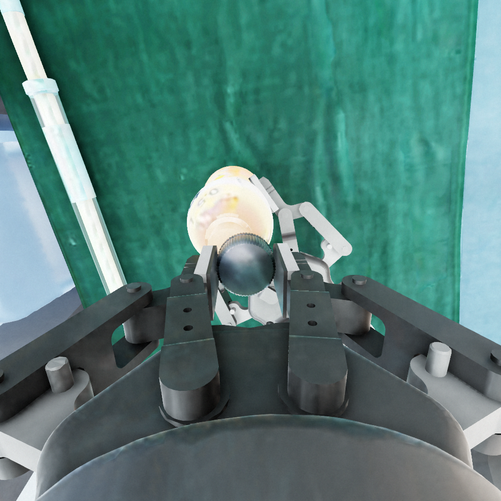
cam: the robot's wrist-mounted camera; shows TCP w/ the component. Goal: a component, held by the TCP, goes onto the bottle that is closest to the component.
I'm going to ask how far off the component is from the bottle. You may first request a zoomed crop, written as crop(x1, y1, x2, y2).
crop(170, 190, 310, 330)
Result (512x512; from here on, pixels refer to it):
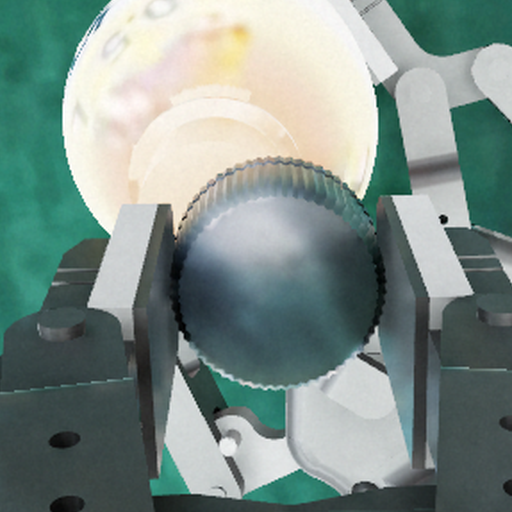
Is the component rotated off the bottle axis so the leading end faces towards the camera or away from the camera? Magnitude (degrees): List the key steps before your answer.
Leading end at (275, 255)
10 mm back along its center line: (277, 276)
If it were straight, that would be at (277, 281)
The difference has a component of 4.9 px towards the camera
At about 6.7 px/mm, that's 4.9 / 6.7 = 0.7 mm
Its rear end leans asin(0.7 / 10) = 4° that way, so its leading end points away from the camera
Answer: away, 4°
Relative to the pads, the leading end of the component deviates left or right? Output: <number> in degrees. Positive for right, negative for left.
0
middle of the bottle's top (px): (214, 215)
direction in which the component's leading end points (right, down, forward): [-0.04, -0.27, 0.96]
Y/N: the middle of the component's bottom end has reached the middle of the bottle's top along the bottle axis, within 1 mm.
no
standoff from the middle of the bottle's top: 18.3 mm
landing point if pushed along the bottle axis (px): (273, 214)
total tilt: 4°
